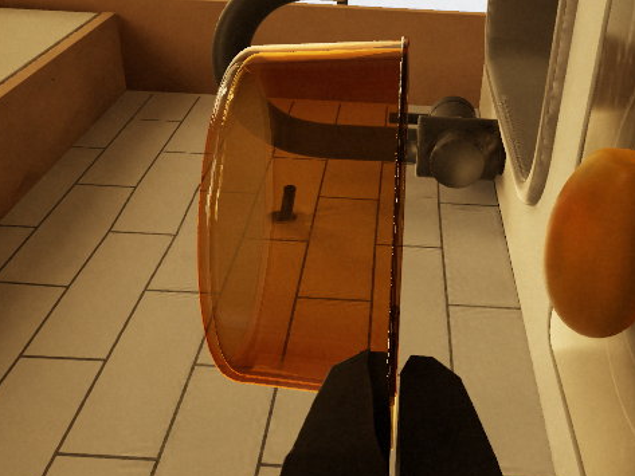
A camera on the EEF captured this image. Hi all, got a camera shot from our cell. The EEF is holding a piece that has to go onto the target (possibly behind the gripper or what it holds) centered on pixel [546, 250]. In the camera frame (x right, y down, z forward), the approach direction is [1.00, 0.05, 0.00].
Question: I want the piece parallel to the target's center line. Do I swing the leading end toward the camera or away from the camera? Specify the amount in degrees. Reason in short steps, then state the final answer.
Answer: Leading end at (401, 218)
30 mm back along its center line: (274, 213)
If it were straight, that would be at (274, 212)
The difference has a component of 0.0 px away from the camera
At about 0.69 px/mm, that's 0.0 / 0.69 = 0.0 mm
Its rear end leans asin(0.0 / 30) = 0° that way
Final answer: 0°
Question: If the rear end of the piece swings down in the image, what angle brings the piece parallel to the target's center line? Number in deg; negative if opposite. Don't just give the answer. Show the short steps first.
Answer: Leading end at (401, 218)
30 mm back along its center line: (274, 213)
If it were straight, that would be at (274, 212)
The difference has a component of 1.1 px down in the image
At about 4.22 px/mm, that's 1.1 / 4.22 = 0.3 mm
Its rear end leans asin(0.3 / 30) = 1° that way, so its leading end points up in the image
Final answer: -1
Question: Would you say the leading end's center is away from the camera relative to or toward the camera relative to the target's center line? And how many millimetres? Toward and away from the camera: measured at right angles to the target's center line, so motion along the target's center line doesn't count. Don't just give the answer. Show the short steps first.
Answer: Leading end at (401, 218), target at (546, 250)
Gap along the axis ≈ 33.7 mm
Pushed straight on, it lands at (542, 226)
Its miss has a component of 4.7 px away from the camera
Scale that way ≈ 0.93 px/mm
Offset = 4.7 / 0.93 = 5.1 mm
Final answer: 5.1 mm away
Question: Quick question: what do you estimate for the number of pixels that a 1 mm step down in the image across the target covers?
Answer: 4.4
